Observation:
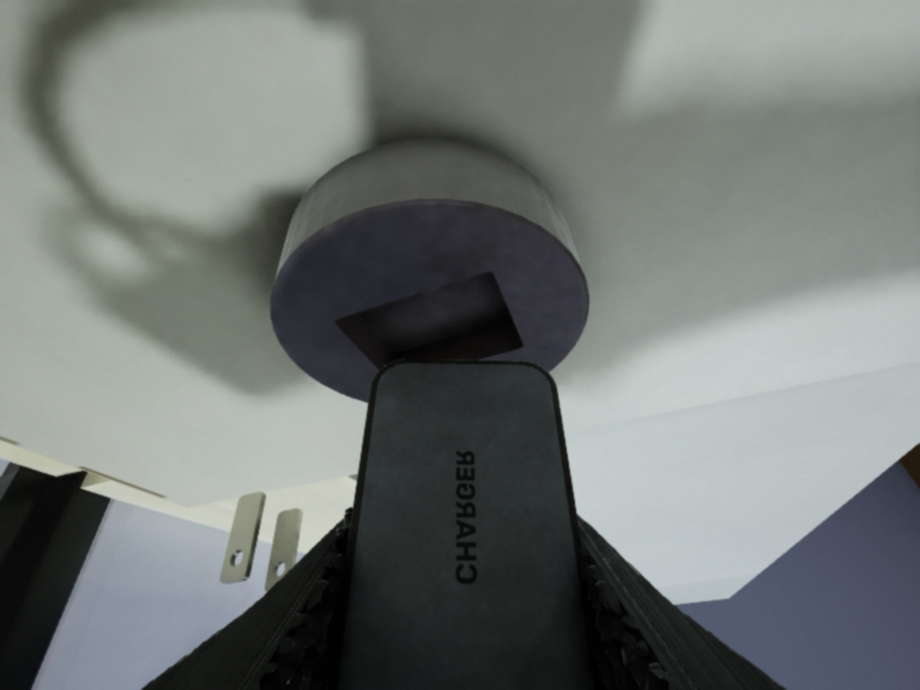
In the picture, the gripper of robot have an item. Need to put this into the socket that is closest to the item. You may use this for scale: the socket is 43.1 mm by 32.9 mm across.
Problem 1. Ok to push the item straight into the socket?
No. Swing the item's tail end 4° to the right, pivoting on its leading end. Turn it 22° anticlockwise, as seen from its tail end. Shift the item 6.4 mm to the left. Then guide it straight in.
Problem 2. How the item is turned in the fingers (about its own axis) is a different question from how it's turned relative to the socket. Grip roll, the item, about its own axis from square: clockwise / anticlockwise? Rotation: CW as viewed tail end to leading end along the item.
Clockwise
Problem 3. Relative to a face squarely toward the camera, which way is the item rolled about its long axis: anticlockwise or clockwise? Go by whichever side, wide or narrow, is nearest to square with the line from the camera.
Clockwise
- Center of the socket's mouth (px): (434, 334)
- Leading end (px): (462, 392)
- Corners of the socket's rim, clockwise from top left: (332, 320), (491, 269), (524, 347), (391, 383)
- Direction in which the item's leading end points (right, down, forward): [0.00, -0.79, 0.61]
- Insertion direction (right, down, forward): [-0.07, -0.79, 0.61]
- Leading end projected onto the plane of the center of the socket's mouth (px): (457, 333)
